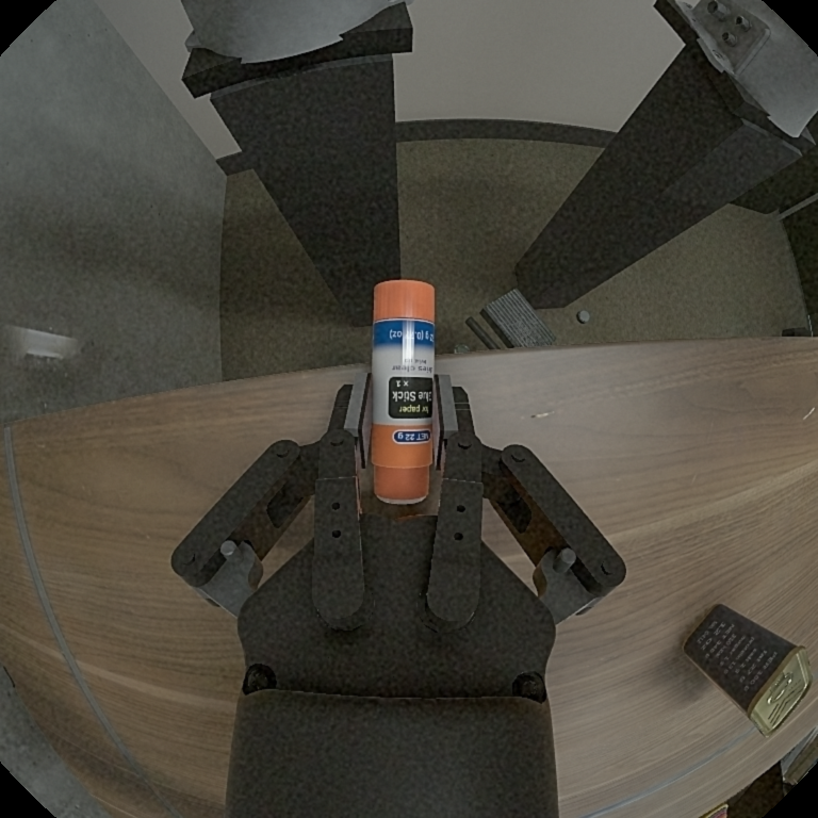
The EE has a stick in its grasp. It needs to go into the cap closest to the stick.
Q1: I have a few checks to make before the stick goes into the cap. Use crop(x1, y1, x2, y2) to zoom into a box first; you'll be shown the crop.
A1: crop(250, 240, 580, 570)
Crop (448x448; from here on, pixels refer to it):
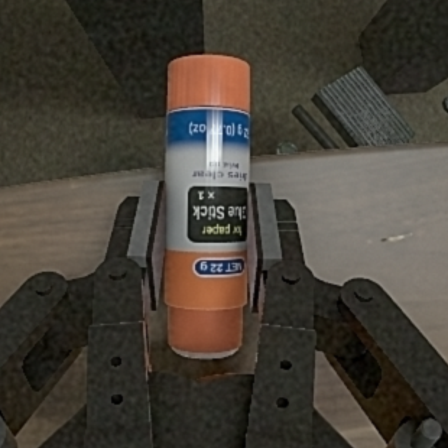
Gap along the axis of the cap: 13 mm

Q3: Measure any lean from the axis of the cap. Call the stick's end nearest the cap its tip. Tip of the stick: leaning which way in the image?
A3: Left

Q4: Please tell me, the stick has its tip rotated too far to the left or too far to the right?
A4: Too far to the left.
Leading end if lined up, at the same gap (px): (206, 349)

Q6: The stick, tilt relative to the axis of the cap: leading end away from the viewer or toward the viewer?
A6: Away

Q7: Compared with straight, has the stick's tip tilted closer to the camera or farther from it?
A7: Farther from the camera.
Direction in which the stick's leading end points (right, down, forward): [-0.01, 1.00, 0.05]
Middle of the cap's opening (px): (213, 386)
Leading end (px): (205, 349)
